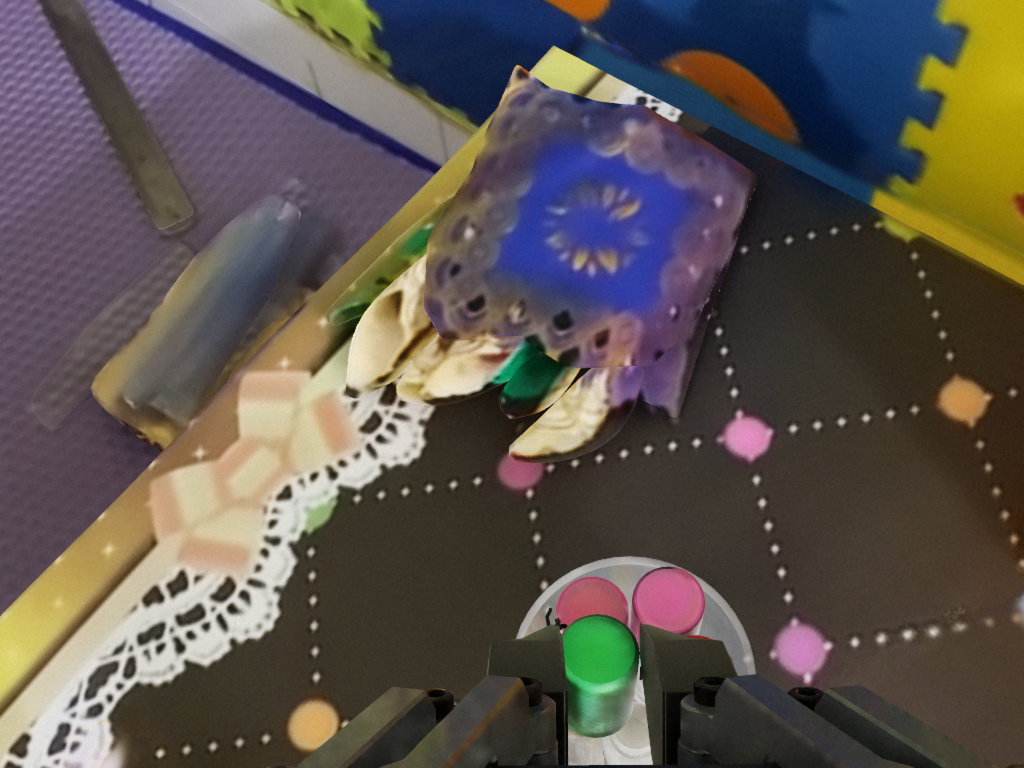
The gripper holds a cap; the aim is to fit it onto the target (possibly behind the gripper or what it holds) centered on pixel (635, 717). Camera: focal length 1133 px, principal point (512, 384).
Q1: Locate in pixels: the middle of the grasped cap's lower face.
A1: (594, 700)

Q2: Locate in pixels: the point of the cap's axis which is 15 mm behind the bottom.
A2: (596, 668)

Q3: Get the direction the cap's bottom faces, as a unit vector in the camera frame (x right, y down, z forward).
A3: [0.03, 0.64, 0.77]

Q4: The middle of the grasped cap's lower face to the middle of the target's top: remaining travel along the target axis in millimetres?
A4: Unclear from nearly end-on: roughly 4 to 32 mm. A side view would settle it.

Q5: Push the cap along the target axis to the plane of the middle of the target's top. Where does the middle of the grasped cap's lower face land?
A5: (596, 718)

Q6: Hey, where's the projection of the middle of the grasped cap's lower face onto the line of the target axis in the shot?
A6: (636, 699)

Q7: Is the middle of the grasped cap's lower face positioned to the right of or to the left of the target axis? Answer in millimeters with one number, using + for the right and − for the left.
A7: -9

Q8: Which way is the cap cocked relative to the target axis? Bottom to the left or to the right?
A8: left

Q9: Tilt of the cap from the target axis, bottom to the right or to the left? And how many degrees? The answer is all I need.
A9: left, 3°

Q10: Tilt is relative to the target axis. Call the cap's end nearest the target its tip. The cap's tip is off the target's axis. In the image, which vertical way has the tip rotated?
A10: Down

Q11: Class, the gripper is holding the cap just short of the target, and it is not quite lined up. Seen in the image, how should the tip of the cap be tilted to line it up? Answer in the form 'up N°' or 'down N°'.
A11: up 11°
